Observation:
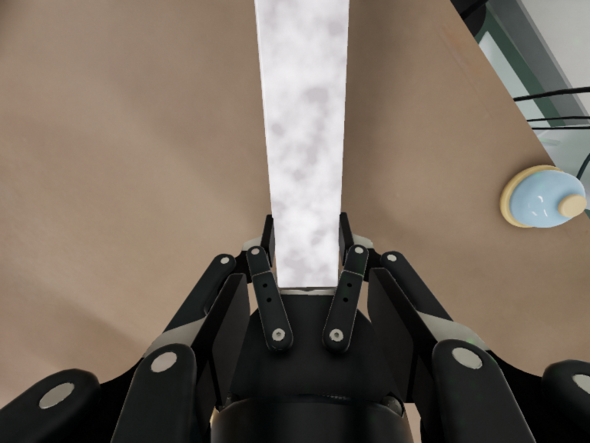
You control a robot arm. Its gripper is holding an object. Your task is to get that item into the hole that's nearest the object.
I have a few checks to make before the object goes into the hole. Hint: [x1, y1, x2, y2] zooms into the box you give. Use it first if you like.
[160, 0, 500, 340]
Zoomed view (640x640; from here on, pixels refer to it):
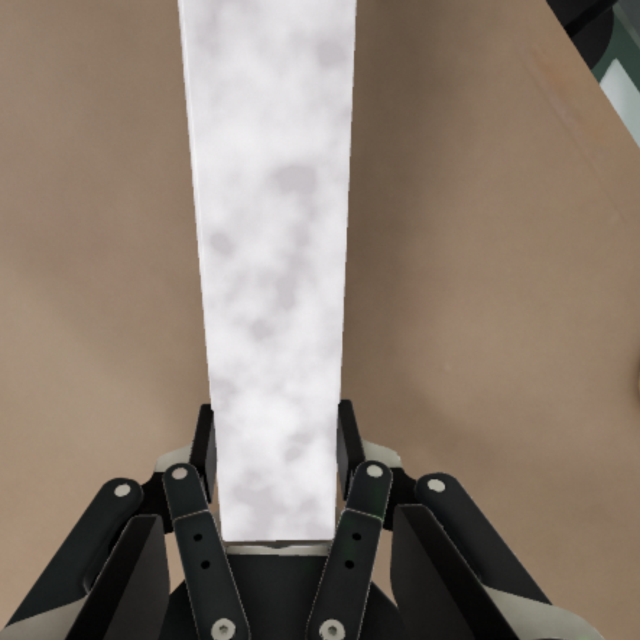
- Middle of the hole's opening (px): (278, 550)
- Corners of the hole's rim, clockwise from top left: (224, 546), (332, 543), (334, 554), (223, 557)
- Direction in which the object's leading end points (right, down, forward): [0.04, 0.92, 0.39]
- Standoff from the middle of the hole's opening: 0.8 cm
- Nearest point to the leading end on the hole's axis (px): (278, 537)
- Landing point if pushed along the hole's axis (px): (278, 550)
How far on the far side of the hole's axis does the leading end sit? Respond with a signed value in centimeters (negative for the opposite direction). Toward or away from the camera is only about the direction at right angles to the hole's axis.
0.0
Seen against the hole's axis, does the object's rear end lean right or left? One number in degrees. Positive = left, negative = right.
-1
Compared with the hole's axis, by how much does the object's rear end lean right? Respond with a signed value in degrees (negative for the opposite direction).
+1
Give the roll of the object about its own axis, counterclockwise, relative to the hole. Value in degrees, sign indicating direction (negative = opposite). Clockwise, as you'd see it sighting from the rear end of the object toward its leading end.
0
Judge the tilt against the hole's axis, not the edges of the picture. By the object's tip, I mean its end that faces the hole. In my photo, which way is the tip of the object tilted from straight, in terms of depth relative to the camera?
Toward the camera
